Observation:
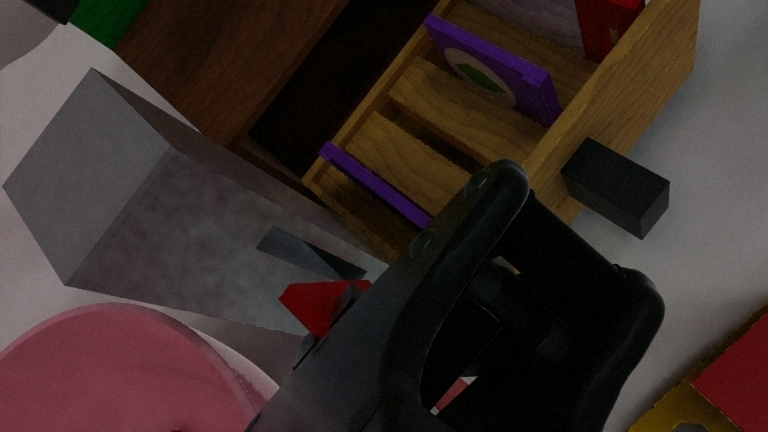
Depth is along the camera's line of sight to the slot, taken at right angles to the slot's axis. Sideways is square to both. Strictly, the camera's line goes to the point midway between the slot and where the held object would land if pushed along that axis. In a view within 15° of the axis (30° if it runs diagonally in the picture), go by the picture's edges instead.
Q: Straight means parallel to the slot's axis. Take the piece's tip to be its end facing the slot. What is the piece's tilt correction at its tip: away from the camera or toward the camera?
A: The tip needs 12.5° away from the camera.
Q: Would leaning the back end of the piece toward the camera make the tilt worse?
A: No
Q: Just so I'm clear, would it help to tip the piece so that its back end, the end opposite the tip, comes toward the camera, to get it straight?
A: Yes
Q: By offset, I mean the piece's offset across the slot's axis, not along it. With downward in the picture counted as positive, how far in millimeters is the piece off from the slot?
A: +3.2 mm
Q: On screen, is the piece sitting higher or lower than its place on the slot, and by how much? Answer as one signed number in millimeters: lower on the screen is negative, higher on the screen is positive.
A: -3.2 mm
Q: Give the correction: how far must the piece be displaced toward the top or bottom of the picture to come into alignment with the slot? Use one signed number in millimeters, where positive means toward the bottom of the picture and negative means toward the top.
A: -3.2 mm
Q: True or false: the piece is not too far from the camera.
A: False
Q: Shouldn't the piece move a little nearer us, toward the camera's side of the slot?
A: Yes
